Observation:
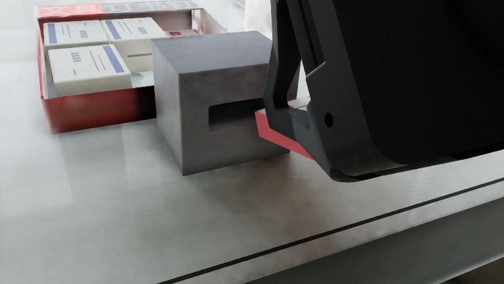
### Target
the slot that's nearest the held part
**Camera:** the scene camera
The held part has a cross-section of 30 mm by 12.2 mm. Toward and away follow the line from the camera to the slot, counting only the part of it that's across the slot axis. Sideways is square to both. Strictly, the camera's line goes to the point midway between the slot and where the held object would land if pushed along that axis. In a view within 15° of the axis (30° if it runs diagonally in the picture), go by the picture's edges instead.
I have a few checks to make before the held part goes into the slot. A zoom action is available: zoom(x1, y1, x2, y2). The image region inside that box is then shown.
zoom(160, 0, 360, 200)
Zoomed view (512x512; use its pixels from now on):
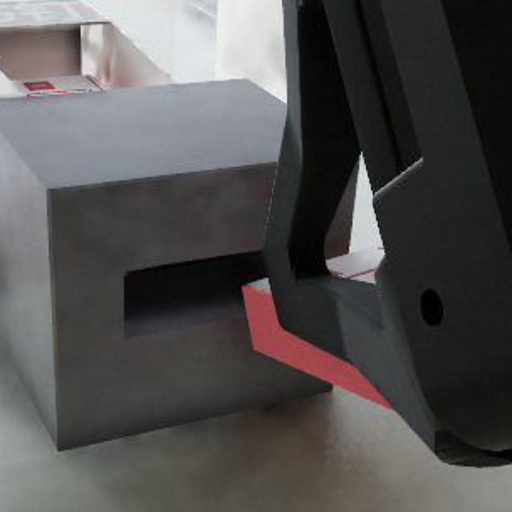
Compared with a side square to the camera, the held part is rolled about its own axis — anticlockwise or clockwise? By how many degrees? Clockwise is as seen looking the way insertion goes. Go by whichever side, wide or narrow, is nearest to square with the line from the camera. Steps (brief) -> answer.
Across its leading end, its midline runs from (313, 264) to (324, 326)
Square to the camera, that would run from (328, 264) to (309, 326)
So it's rolled about 30° anticlockwise
Answer: 30 deg anticlockwise
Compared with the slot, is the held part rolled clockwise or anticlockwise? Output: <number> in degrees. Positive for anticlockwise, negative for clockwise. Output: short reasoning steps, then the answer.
Across its leading end, its midline runs from (313, 264) to (324, 326)
Matched to the slot, that would run from (317, 263) to (321, 327)
So it's rolled about 7° anticlockwise
Answer: 7
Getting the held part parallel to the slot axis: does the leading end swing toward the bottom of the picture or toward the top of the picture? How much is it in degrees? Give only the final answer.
12 deg up
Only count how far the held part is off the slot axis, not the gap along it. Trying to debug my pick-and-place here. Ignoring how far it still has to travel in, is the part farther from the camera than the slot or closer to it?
Farther
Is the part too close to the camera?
No.
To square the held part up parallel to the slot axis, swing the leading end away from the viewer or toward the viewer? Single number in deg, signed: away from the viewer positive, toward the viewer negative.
-14
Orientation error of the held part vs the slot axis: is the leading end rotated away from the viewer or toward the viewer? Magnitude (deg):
14 deg away
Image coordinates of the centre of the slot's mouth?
(205, 291)
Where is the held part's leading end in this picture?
(319, 295)
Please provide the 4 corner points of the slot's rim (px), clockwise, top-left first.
(123, 271), (285, 245), (279, 310), (124, 338)
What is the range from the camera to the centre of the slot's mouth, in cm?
18.7 cm
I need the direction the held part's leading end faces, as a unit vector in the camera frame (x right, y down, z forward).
[-0.41, -0.20, 0.89]
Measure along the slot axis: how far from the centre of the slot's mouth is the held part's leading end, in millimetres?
5.2 mm
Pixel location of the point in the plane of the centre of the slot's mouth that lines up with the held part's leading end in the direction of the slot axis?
(305, 283)
